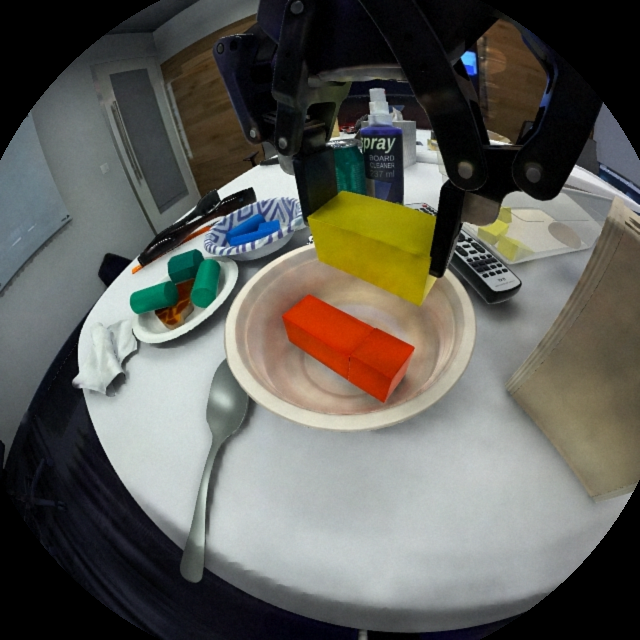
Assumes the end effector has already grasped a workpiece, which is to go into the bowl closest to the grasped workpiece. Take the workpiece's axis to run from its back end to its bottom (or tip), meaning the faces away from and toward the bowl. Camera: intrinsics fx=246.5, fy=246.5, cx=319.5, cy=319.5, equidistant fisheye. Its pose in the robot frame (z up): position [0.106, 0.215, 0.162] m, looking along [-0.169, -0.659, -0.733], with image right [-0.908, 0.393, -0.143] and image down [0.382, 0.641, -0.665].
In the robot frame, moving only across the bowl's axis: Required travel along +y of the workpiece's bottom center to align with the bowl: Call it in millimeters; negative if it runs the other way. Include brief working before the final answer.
Move right ≈ -18.9 mm, along [-0.87, 0.49, 0.00]
Move farther from the camera ≈ 0.8 mm, along [-0.49, -0.87, 0.00]
y: -18.9 × 0.49 + 0.8 × -0.87 = -10.0 mm
=> -10.0
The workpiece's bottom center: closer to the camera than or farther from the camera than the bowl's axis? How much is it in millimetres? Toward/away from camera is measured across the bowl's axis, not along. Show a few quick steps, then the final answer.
Bottom at [379, 263], bowl at [347, 300]
Gap along the axis ≈ 26.9 mm
Pushed straight in, it lands at [378, 301]
Its miss has a component of 0.9 px closer to the camera
Scale that way ≈ 1.17 px/mm
Offset = 0.9 / 1.17 = 0.8 mm
=> closer, 0.8 mm
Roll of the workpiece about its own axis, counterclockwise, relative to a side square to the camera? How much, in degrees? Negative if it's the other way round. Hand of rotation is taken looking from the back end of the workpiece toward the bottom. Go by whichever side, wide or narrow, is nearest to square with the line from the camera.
-30
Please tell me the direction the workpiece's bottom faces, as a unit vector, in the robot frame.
[-0.10, -0.12, -0.99]
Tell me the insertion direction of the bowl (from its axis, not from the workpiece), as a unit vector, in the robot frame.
[0.00, 0.00, -1.00]
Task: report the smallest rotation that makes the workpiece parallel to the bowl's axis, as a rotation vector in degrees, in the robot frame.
[7, -6, 0]
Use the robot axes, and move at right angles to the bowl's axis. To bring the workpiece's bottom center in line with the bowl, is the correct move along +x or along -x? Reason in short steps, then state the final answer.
Move right ≈ -18.9 mm, along [-0.87, 0.49, 0.00]
Move farther from the camera ≈ 0.8 mm, along [-0.49, -0.87, 0.00]
x: -18.9 × -0.87 + 0.8 × -0.49 = 16.1 mm
=> +x
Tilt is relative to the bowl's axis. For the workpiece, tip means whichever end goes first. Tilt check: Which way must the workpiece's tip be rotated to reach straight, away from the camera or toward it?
The tip must be rotated 9° toward the camera.
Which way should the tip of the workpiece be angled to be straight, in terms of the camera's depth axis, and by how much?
Toward the camera, 9°
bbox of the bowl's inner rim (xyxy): [235, 242, 462, 414]
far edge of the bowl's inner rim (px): [348, 241]
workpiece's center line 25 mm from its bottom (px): [378, 224]
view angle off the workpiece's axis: 46°
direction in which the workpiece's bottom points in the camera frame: [0.19, 0.54, 0.82]
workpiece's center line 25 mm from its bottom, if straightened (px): [379, 219]
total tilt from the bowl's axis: 9°
